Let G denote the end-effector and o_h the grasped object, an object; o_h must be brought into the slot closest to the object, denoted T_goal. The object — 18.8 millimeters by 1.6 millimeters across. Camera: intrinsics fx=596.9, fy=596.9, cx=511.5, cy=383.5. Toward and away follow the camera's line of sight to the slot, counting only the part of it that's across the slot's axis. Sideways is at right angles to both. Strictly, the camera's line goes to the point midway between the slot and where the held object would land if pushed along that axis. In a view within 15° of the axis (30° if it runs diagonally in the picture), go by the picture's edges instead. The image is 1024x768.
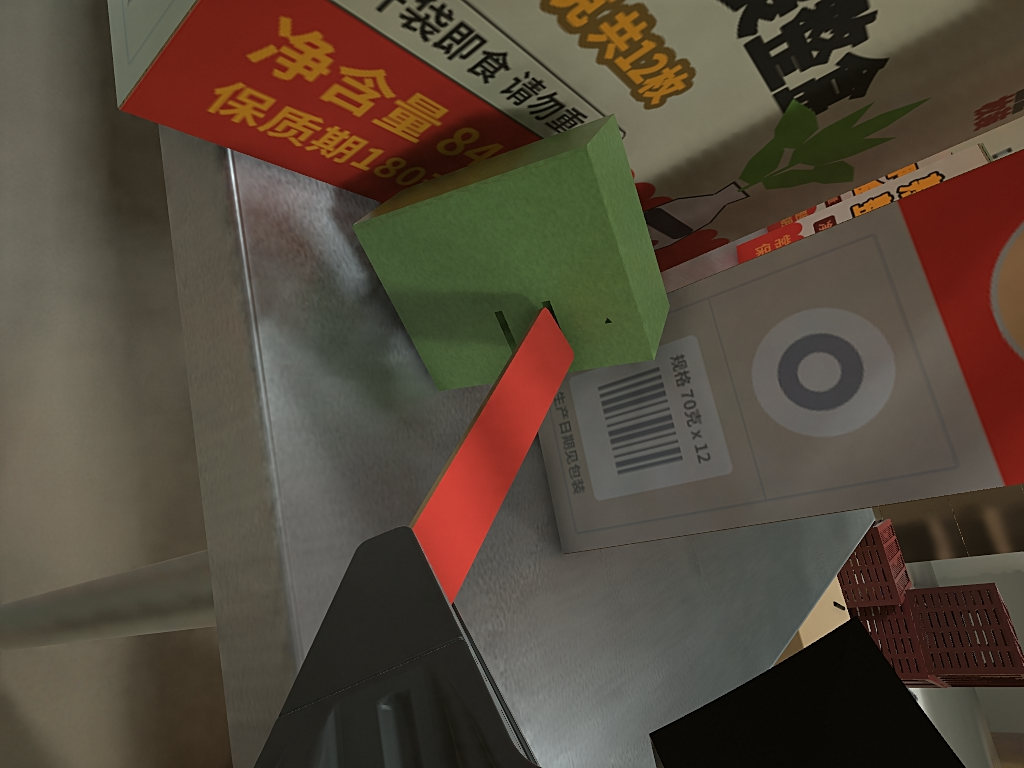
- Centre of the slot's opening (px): (556, 330)
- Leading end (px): (558, 330)
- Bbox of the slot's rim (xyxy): [541, 300, 571, 358]
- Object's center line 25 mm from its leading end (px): (526, 390)
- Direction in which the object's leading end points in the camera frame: [0.39, -0.68, 0.63]
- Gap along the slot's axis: 4.1 mm
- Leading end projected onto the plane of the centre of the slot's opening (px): (562, 323)

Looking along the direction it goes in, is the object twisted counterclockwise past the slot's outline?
Yes.

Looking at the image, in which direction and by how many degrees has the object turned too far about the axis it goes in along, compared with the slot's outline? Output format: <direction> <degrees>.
counterclockwise 6

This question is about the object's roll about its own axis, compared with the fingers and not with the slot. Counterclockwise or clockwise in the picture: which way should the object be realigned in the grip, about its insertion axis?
clockwise

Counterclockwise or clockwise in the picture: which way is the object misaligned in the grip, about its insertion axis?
counterclockwise

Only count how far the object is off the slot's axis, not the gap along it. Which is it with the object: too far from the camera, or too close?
Too close to the camera, 3.0 mm.

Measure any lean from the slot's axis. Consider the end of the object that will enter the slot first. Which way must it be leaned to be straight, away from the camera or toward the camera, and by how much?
Away from the camera, 10°

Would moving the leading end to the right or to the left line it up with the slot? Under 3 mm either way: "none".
none
